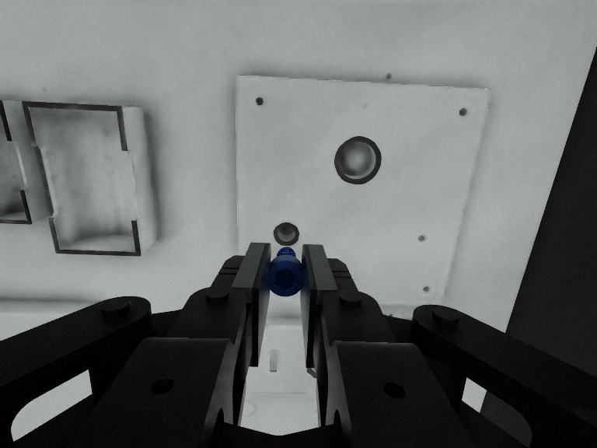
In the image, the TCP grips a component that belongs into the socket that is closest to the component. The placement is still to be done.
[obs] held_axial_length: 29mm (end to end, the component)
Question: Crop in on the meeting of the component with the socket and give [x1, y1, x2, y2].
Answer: [220, 210, 320, 310]
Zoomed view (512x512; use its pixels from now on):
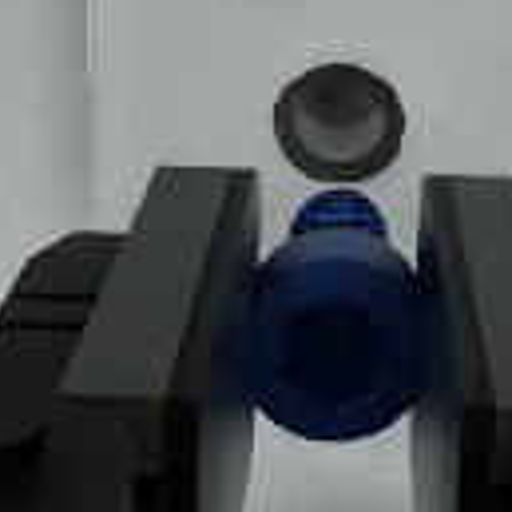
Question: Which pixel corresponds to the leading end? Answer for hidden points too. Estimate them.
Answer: [339, 236]
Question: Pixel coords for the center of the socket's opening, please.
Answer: [339, 124]
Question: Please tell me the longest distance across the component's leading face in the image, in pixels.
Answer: 100 px
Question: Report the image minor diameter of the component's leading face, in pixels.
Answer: 95 px
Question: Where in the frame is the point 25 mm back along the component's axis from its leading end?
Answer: [335, 334]
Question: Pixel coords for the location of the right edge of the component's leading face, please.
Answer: [389, 237]
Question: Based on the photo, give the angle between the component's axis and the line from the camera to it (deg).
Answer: 15°
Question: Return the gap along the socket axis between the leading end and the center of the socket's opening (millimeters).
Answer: 25.9 mm
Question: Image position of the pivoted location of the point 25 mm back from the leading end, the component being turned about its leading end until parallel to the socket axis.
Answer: [334, 393]
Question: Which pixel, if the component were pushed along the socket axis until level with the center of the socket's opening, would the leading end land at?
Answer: [342, 122]
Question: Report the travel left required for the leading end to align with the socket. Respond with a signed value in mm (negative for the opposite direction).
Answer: 0.2
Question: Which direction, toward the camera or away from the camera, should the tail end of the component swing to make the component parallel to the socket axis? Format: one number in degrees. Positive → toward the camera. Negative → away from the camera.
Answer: -10
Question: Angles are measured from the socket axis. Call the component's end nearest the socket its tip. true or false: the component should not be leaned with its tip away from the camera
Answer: true
